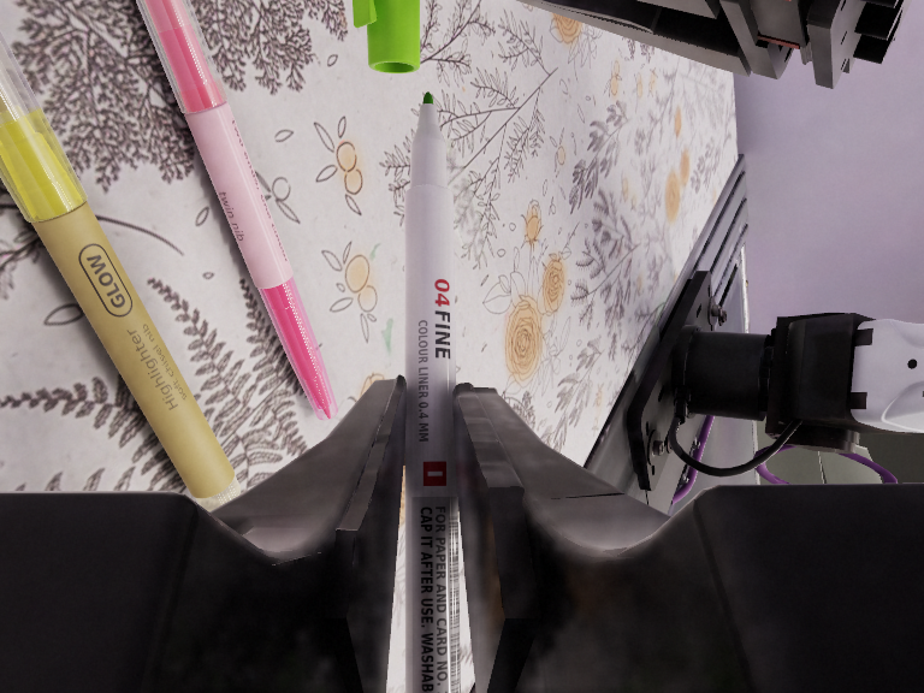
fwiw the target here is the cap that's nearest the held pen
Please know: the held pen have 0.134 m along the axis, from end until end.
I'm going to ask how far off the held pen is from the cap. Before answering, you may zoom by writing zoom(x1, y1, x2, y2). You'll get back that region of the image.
zoom(330, 20, 520, 210)
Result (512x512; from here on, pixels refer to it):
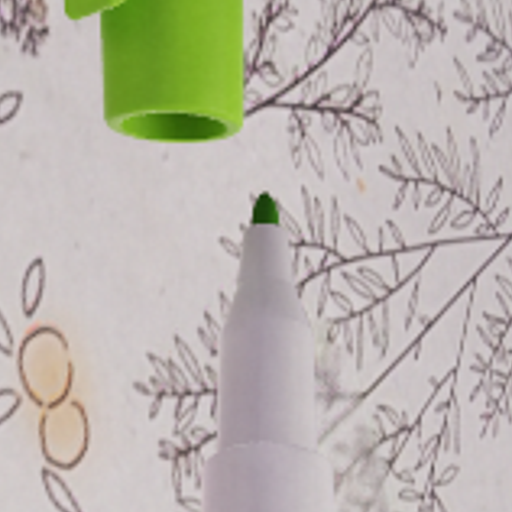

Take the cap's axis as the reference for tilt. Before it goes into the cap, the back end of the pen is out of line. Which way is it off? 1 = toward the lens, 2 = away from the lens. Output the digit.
1

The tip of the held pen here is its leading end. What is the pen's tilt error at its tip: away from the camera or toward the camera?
The tip is off by 19° away from the camera.
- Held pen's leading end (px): (265, 192)
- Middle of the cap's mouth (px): (173, 125)
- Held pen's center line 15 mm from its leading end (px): (266, 366)
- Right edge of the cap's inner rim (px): (226, 126)
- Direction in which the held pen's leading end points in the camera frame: [-0.02, -0.98, 0.20]
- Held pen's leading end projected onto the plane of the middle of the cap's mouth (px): (264, 126)
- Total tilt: 19°
